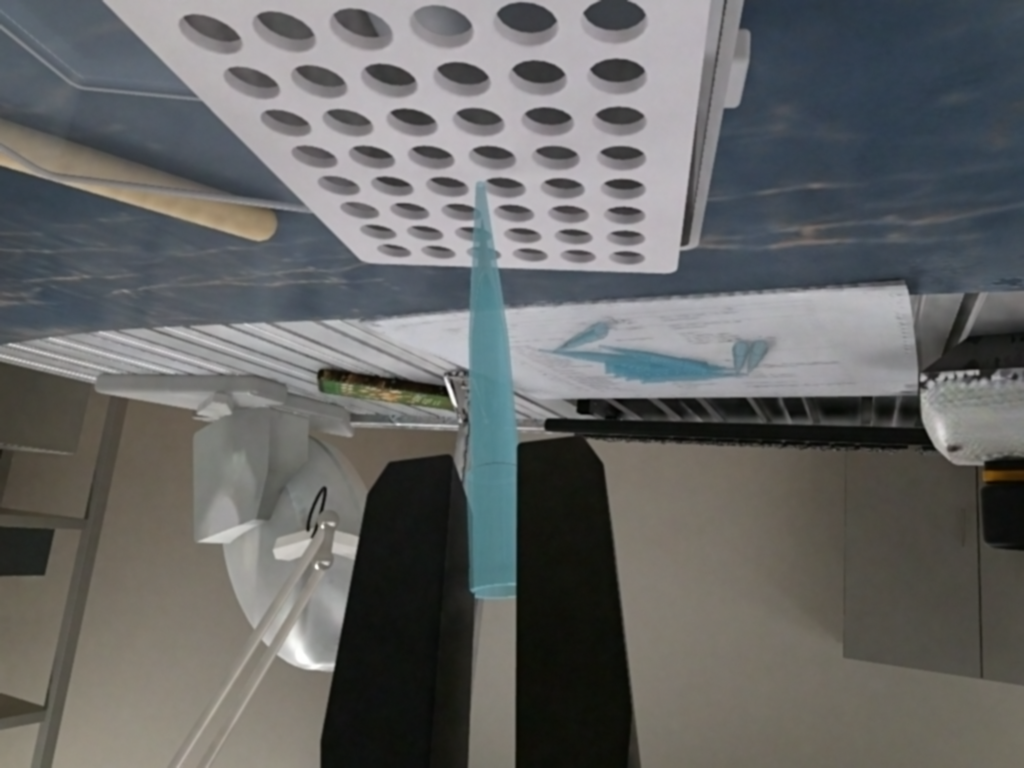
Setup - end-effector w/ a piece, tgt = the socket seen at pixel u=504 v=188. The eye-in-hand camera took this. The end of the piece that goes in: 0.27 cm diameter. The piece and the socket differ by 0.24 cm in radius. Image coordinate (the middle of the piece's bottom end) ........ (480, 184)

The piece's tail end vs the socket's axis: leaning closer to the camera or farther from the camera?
closer
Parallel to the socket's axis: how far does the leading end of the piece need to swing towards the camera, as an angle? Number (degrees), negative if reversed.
16.5
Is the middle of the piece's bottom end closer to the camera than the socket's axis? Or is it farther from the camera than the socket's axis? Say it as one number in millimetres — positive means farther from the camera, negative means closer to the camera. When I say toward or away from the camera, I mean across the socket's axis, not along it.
-4
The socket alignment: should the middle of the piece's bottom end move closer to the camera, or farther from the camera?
farther
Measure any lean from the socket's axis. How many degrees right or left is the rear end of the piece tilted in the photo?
7.9° right.
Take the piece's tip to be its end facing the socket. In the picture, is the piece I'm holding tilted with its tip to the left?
Yes
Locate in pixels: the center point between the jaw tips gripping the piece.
(494, 477)
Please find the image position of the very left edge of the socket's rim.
(482, 185)
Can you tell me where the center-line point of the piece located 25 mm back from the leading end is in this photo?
(486, 305)
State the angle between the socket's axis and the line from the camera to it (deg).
63.8
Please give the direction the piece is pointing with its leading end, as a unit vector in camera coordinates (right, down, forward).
[-0.06, -0.89, 0.45]
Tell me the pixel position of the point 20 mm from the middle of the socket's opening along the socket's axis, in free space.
(492, 294)
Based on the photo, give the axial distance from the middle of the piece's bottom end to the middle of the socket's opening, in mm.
2
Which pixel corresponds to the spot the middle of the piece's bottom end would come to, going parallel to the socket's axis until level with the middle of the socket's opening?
(481, 174)
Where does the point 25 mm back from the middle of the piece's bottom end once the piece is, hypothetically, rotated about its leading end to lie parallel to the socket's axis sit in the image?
(463, 322)
